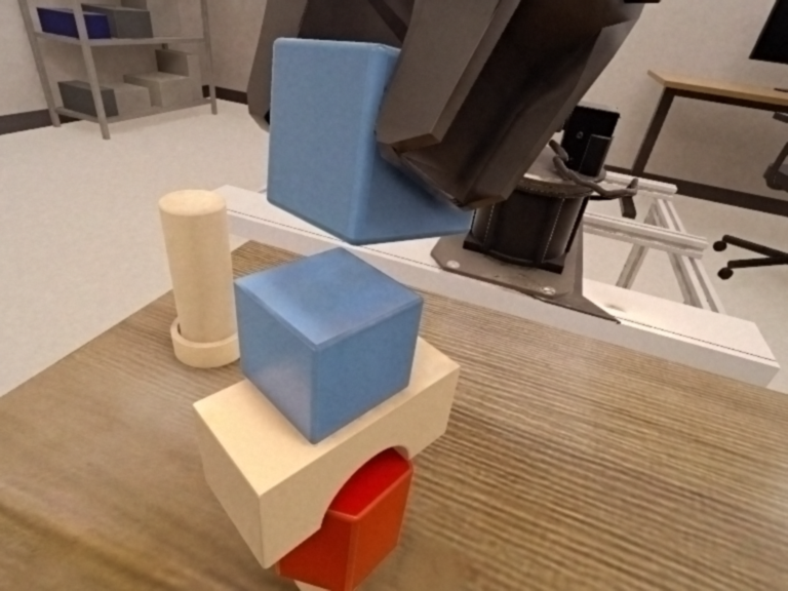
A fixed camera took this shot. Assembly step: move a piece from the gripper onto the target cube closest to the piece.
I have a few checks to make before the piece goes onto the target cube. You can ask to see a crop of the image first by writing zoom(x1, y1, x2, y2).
zoom(130, 60, 600, 530)
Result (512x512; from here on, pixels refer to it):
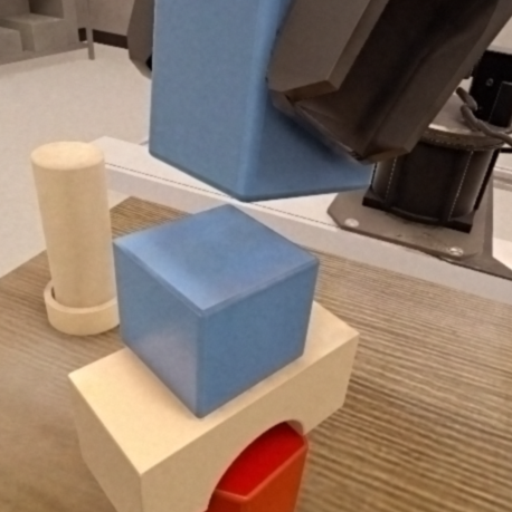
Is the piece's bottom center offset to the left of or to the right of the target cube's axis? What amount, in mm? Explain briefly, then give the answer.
Bottom at [259, 173], target cube at [217, 248]
Gap along the axis ≈ 16.1 mm
Pushed straight on, it lands at [253, 247]
Its miss has a component of 35.6 px right
Scale that way ≈ 5.04 px/mm
Offset = 35.6 / 5.04 = 7.1 mm
Answer: right, 7.1 mm
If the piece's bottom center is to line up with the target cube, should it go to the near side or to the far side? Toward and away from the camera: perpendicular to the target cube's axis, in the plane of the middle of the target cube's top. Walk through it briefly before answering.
Bottom at [259, 173], target cube at [217, 248]
Gap along the axis ≈ 16.1 mm
Pushed straight on, it lands at [253, 247]
Its miss has a component of 3.5 px to the far side
Scale that way ≈ 2.67 px/mm
Offset = 3.5 / 2.67 = 1.3 mm
Answer: near side
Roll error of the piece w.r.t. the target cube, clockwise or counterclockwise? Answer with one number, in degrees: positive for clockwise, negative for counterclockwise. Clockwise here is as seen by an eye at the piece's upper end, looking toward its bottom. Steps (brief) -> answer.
Across its bottom, its midline runs from [187, 178] to [317, 169]
Matched to the target cube, that would run from [190, 179] to [314, 168]
So it's rolled about 3° clockwise
Answer: 3
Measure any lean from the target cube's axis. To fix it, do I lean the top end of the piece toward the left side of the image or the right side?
Left side
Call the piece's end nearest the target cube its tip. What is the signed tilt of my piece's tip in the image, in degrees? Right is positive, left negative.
-3°
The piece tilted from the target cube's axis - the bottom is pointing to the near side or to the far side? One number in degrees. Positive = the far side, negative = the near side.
-9
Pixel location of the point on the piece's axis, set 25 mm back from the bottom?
[280, 25]
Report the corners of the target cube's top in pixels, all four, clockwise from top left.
[108, 237], [229, 200], [323, 258], [200, 317]
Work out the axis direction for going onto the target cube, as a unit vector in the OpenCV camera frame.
[-0.11, 0.83, 0.54]
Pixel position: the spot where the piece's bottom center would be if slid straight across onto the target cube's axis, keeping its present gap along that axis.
[220, 173]
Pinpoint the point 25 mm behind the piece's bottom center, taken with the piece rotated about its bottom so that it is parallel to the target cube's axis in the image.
[273, 25]
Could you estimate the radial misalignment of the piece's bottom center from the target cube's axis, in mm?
7.2 mm
